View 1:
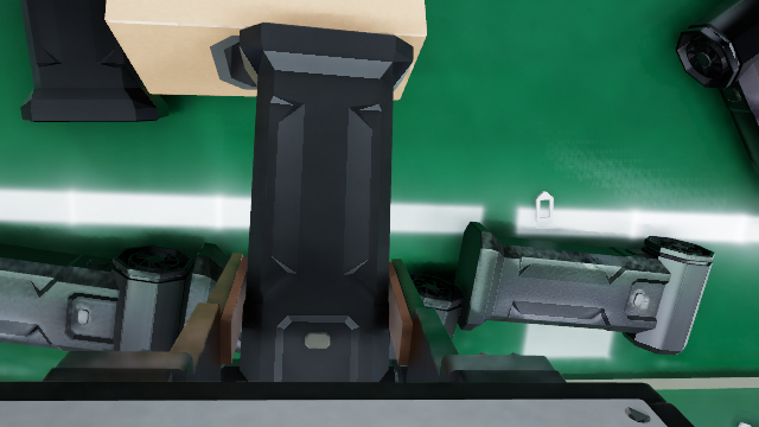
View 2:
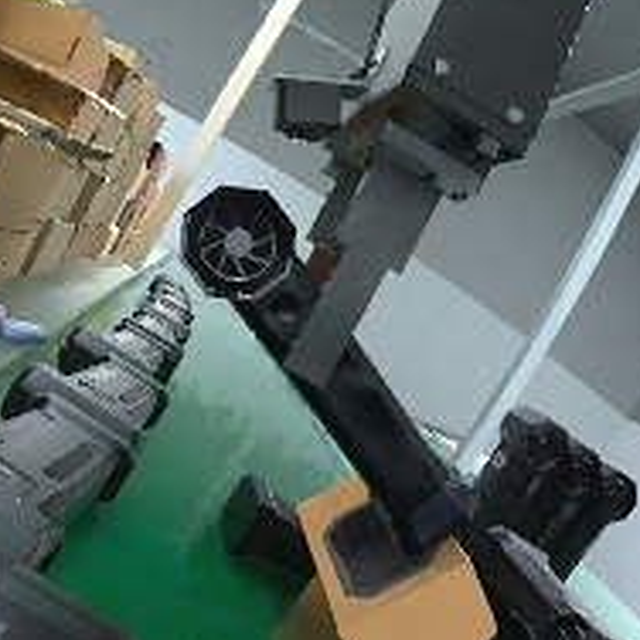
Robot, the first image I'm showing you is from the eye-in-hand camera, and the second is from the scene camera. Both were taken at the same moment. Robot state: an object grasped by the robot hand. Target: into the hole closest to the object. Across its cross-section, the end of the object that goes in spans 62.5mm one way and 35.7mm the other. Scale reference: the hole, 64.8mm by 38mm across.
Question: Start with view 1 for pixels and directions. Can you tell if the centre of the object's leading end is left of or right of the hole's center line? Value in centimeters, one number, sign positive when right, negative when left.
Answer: +0.86
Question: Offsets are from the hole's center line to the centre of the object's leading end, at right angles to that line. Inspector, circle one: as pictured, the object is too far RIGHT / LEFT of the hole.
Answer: Right
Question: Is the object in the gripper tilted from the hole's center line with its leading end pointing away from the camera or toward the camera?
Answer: toward
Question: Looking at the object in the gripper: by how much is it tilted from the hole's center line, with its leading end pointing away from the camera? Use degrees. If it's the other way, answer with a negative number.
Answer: -7
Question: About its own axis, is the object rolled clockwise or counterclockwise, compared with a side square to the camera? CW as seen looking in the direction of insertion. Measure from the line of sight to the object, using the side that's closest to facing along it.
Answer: clockwise
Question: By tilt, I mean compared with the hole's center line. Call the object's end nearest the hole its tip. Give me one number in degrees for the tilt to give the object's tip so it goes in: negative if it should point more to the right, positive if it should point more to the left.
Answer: +3°
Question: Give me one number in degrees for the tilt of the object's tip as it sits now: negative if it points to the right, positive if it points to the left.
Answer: -3°
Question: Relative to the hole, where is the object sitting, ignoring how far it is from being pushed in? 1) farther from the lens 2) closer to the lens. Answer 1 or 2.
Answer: 2
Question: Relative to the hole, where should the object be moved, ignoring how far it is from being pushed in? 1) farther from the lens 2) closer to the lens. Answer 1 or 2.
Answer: 1
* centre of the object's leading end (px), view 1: (327, 49)
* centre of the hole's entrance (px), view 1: (306, 67)
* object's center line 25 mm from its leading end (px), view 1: (324, 113)
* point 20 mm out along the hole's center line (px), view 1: (306, 110)
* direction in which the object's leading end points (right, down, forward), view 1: [0.03, -0.99, 0.11]
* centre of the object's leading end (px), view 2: (426, 509)
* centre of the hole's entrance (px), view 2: (377, 539)
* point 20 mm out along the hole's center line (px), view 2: (358, 503)
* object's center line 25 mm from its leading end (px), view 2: (396, 465)
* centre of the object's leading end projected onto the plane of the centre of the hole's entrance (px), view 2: (431, 520)
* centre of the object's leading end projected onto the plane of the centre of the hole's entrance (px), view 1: (326, 36)
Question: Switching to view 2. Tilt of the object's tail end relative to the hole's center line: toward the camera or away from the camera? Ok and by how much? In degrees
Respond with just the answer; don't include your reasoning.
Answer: 3° away
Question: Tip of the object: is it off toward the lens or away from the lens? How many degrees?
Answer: Toward the lens, 3°
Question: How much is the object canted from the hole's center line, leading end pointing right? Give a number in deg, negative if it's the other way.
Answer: +8
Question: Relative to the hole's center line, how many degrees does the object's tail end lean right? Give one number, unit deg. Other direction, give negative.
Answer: -8
